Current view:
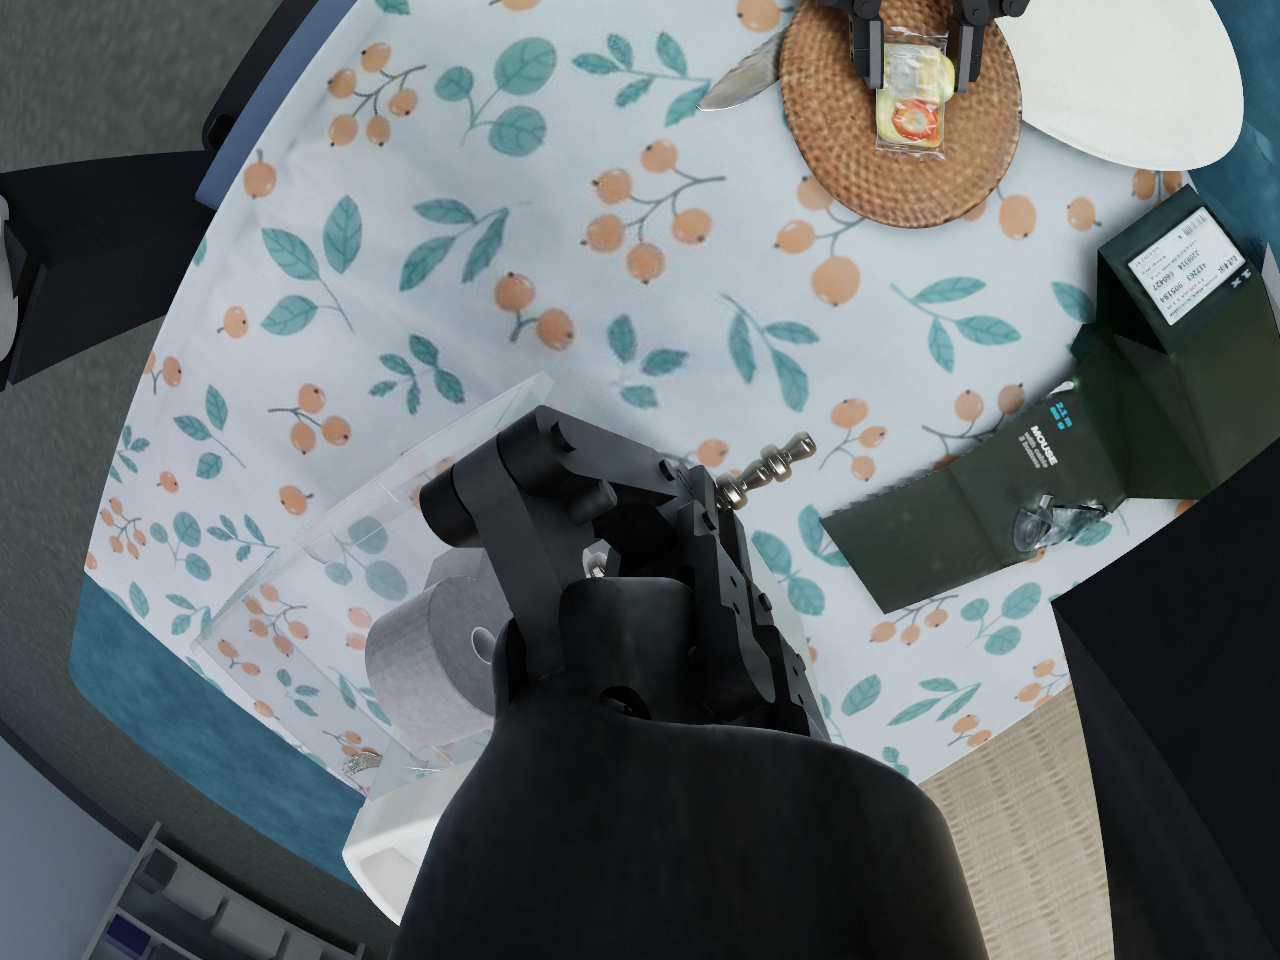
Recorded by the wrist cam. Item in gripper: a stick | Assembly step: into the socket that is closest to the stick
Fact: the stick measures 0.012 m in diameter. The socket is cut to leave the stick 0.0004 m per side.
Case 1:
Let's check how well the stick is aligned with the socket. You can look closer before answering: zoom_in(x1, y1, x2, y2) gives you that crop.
zoom_in(420, 520, 680, 780)
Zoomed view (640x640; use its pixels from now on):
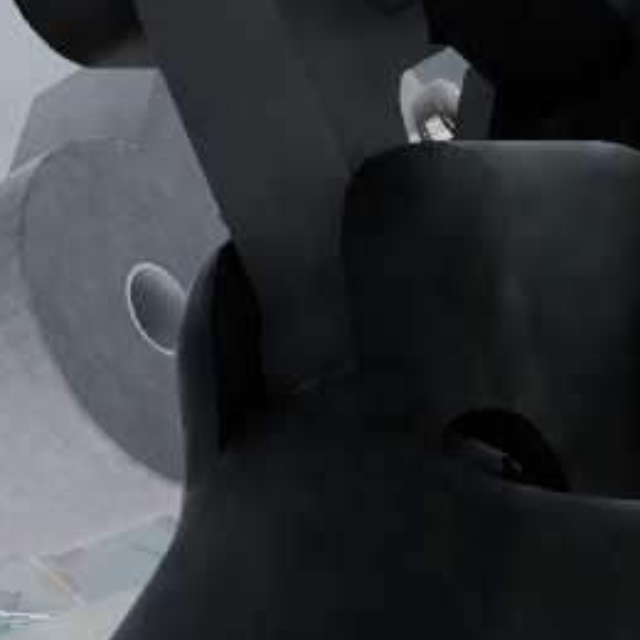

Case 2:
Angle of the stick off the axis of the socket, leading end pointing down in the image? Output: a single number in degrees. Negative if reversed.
4

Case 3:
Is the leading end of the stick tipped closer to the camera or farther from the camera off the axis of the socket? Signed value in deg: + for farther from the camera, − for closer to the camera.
-7

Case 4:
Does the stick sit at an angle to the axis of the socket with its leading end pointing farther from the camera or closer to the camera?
closer

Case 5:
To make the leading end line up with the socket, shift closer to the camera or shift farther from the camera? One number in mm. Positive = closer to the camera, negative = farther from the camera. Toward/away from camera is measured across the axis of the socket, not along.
0

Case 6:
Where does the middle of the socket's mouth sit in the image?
x=161, y=309

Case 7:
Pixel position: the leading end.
x=431, y=137

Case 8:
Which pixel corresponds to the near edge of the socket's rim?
x=137, y=321

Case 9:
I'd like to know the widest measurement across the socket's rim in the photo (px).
90 px

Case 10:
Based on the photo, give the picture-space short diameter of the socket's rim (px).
51 px

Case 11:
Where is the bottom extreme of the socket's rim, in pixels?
x=181, y=349

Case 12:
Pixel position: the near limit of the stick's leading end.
x=419, y=143

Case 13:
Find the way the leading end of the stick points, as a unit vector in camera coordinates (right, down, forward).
[-0.83, 0.54, 0.15]

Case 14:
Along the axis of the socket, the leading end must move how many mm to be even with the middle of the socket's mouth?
50 mm

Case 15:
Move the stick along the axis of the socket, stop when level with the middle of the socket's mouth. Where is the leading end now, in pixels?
x=145, y=283

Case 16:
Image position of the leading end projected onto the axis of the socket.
x=448, y=166

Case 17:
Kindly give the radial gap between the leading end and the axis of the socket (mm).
4 mm

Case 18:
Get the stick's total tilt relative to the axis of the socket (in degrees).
8°
